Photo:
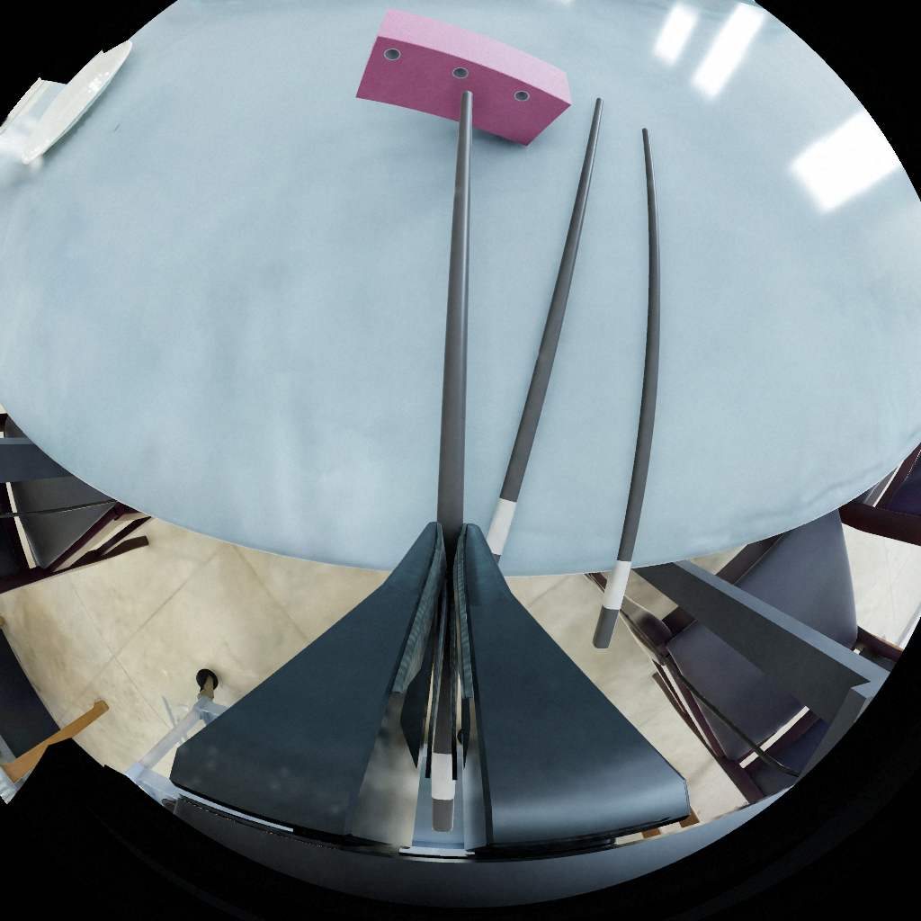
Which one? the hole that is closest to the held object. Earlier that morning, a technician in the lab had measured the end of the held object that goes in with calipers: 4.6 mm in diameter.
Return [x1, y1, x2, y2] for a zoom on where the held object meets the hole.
[420, 40, 520, 140]
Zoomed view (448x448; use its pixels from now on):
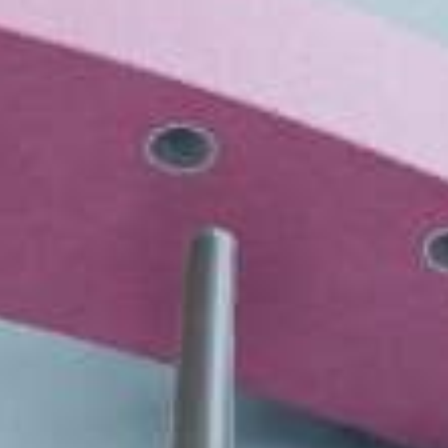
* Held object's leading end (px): (210, 239)
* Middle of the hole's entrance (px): (181, 149)
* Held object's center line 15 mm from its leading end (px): (206, 328)
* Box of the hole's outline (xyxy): [150, 127, 212, 169]
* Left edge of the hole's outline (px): (150, 147)
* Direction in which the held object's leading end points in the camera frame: [0.03, -1.00, 0.03]
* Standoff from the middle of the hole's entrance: 11.9 mm
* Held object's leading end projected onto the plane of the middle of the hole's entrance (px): (213, 170)
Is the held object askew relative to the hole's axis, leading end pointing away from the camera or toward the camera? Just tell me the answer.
Away
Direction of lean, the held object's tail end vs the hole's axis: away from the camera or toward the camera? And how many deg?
4° toward
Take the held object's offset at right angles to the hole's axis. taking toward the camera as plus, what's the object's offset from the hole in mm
-2.6 mm
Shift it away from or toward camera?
Toward
